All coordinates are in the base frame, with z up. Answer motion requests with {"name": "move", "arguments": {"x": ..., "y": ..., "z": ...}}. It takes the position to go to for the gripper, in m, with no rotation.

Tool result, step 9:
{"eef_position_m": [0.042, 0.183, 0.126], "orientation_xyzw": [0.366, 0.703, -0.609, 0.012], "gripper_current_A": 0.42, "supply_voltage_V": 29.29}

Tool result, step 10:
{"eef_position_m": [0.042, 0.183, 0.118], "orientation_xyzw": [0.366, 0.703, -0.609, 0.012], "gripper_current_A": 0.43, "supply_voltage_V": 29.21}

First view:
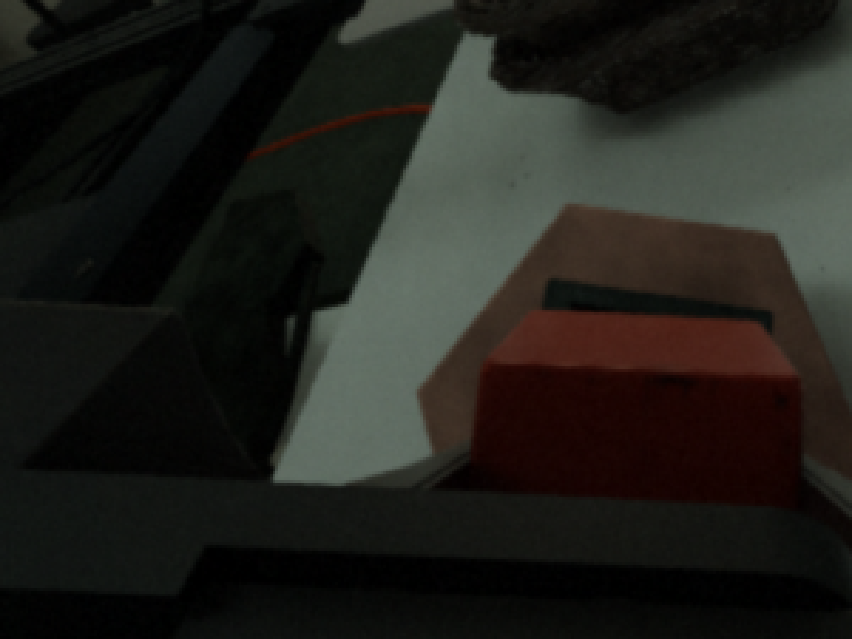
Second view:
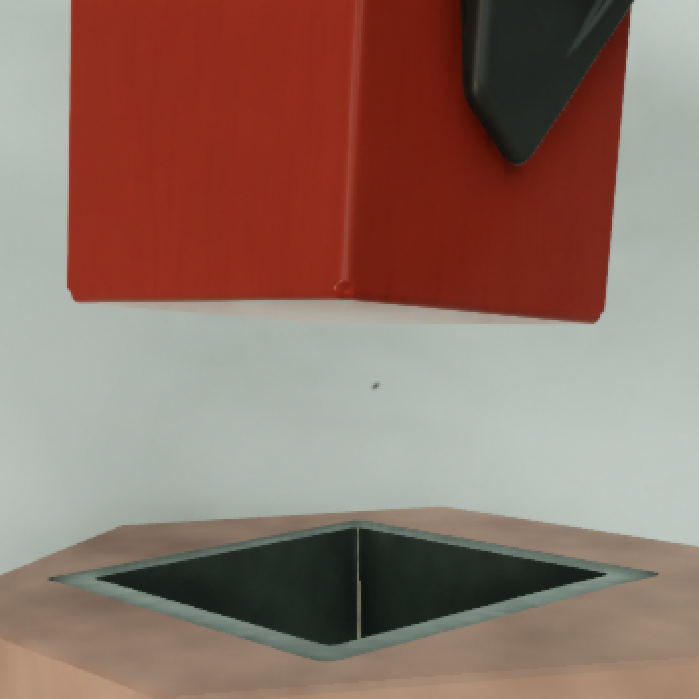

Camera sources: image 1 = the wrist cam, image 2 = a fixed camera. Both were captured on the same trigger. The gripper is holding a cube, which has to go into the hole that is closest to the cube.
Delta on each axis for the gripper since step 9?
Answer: [0.000, 0.000, -0.008]
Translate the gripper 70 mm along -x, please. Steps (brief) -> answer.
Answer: Now at [0.042, 0.183, 0.118]
Move by [-0.070, 0.000, 0.000]
x: 0.042 - 0.070 = -0.028
y: 0.183 + 0.000 = 0.183
z: 0.118 + 0.000 = 0.118
Answer: {"name": "move", "arguments": {"x": -0.028, "y": 0.183, "z": 0.118}}
